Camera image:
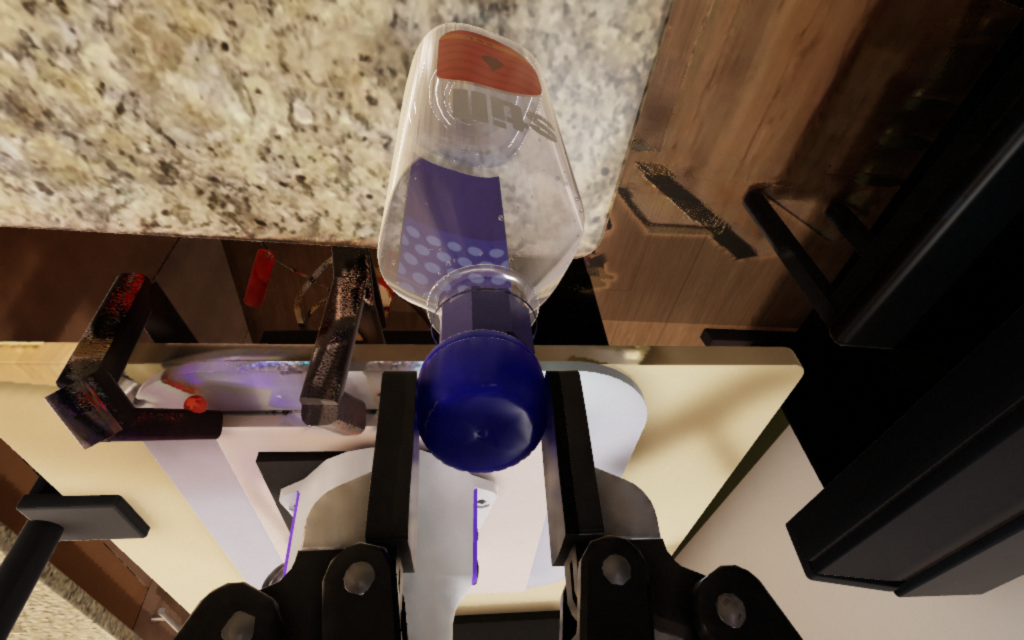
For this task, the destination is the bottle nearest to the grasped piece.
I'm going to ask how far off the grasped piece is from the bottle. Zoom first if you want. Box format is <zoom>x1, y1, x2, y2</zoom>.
<zoom>310, 220, 570, 480</zoom>
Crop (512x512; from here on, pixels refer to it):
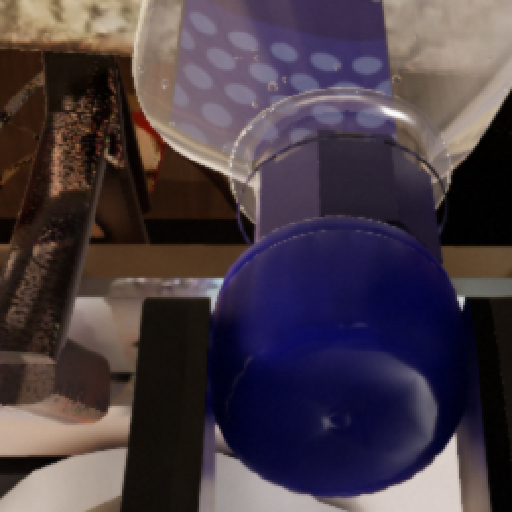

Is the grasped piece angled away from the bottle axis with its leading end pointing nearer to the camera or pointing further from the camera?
further

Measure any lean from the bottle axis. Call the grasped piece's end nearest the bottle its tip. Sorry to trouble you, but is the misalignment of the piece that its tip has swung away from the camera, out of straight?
Yes

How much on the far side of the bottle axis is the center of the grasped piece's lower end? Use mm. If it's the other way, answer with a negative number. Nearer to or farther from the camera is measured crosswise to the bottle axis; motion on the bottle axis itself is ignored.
-2.0

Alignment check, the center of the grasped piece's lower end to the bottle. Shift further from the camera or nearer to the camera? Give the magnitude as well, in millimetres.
further, 2.0 mm

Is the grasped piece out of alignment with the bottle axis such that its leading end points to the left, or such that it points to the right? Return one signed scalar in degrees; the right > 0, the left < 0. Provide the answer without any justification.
-1
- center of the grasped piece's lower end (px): [336, 312]
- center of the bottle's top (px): [346, 280]
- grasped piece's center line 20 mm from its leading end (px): [342, 417]
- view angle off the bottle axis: 49 degrees
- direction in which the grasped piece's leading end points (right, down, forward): [-0.09, -0.51, 0.86]
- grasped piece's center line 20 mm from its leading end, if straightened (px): [341, 446]
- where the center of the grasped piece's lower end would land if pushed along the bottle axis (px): [334, 271]
